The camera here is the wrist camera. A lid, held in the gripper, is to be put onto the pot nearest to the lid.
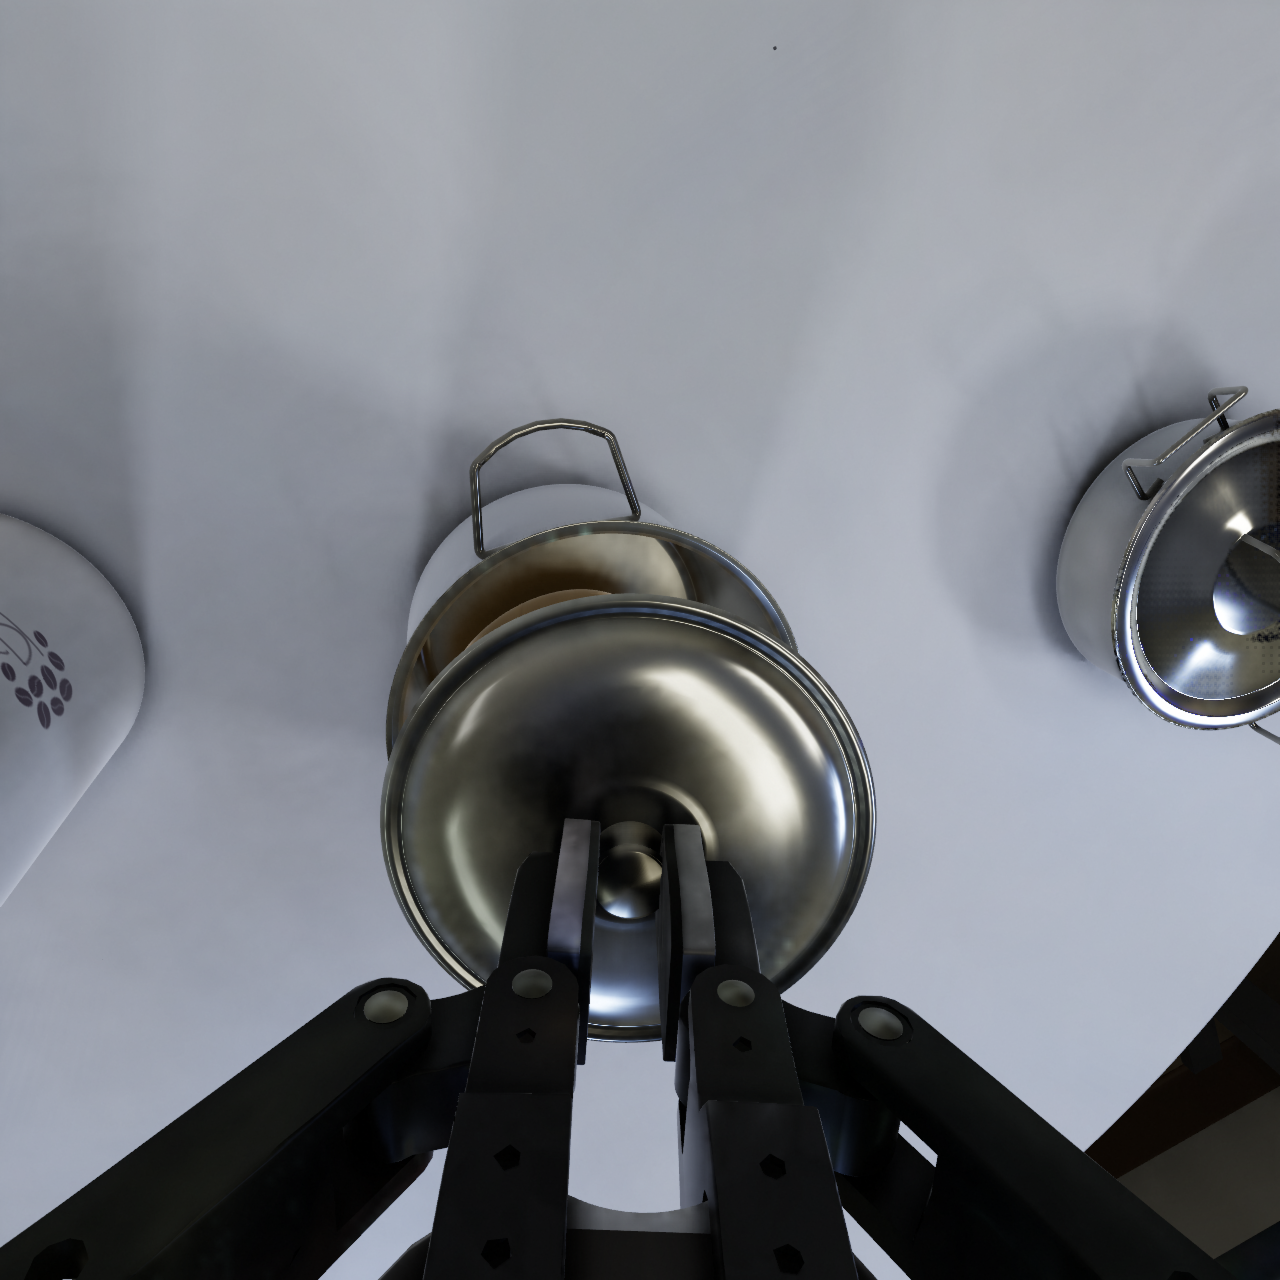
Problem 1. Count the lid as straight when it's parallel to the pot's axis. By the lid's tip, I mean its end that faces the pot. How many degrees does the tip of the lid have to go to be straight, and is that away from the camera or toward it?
8°, toward the camera

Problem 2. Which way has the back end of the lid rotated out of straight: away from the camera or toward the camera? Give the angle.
Toward the camera, 8°

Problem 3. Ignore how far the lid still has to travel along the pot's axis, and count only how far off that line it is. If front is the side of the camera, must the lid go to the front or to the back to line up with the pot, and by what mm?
To the front, 8 mm.

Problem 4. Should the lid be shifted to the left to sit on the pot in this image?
No

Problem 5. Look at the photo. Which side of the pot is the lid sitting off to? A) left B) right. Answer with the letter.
A

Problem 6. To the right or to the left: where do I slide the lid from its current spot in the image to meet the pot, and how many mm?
To the right, 4 mm

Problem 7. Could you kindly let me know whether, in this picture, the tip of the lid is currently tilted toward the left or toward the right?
The tip is tilted toward the right.

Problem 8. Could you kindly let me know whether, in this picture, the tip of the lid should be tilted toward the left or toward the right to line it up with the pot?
The tip should be tilted toward the left.

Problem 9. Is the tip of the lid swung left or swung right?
It's swung right.
